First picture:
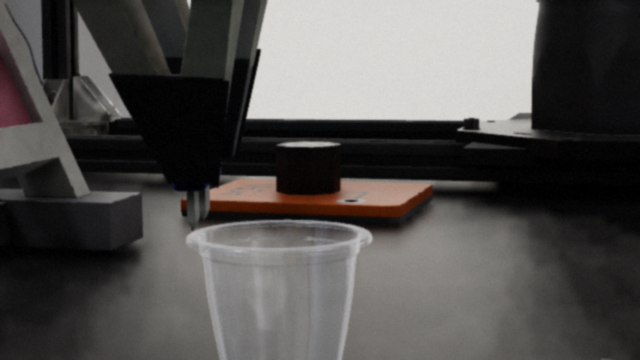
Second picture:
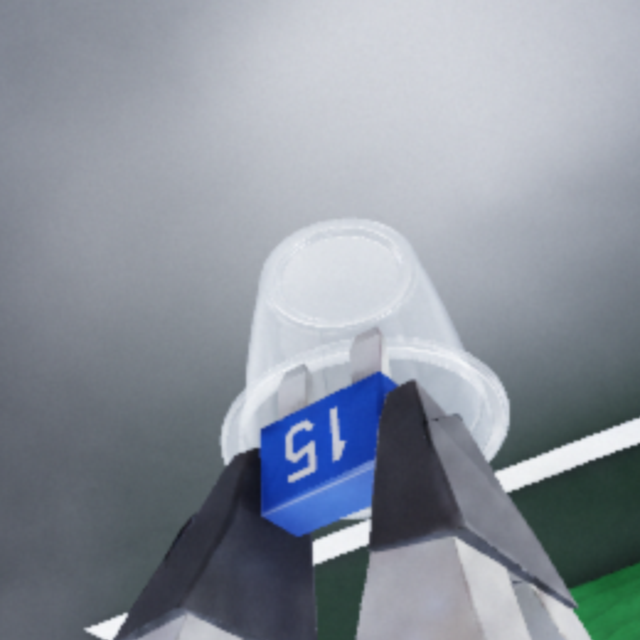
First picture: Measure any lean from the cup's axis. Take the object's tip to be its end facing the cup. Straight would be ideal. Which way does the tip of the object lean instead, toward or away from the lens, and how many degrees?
Away from the lens, 4°
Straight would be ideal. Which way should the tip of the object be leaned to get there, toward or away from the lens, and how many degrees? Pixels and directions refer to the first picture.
Toward the lens, 4°
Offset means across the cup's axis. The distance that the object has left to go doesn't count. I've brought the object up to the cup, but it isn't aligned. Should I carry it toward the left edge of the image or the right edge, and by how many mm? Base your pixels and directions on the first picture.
The right edge, 19 mm
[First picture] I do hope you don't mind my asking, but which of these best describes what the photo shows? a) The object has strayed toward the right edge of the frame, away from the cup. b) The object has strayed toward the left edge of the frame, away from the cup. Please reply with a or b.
b
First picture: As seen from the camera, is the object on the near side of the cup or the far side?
far
